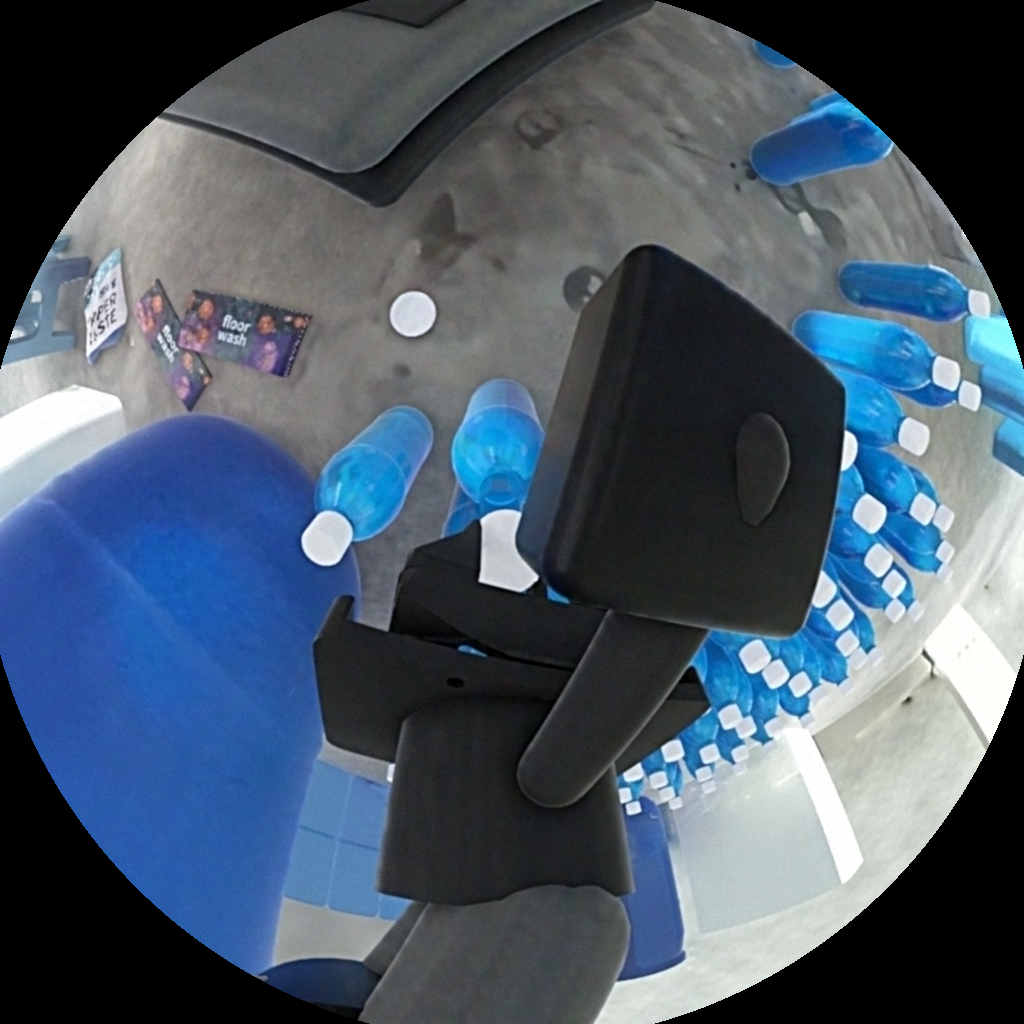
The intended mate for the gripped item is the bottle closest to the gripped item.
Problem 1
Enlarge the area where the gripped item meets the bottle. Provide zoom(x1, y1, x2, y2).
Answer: zoom(430, 430, 600, 600)
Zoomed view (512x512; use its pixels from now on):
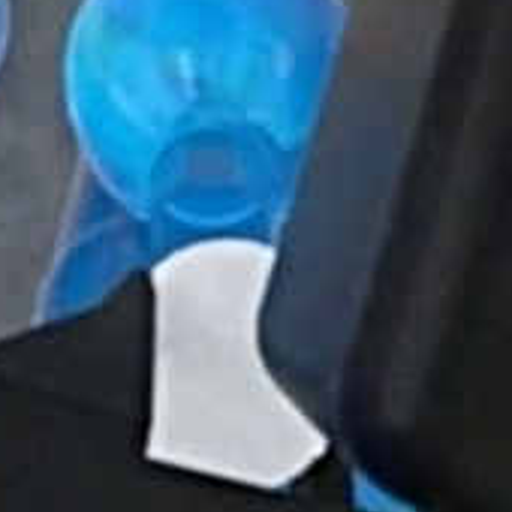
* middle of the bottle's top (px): [211, 233]
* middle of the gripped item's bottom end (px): [229, 324]
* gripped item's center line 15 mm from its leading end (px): [228, 382]
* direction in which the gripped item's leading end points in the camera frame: [-0.01, -0.50, 0.87]
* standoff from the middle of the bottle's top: 40.6 mm
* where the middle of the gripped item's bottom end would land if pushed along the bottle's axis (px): [227, 206]
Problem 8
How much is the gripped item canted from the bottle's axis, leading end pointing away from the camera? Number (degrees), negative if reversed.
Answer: -1
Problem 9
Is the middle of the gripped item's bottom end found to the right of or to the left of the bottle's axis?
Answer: right
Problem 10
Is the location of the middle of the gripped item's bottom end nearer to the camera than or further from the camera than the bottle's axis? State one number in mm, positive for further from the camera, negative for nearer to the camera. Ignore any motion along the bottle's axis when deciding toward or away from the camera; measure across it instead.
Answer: -5.8
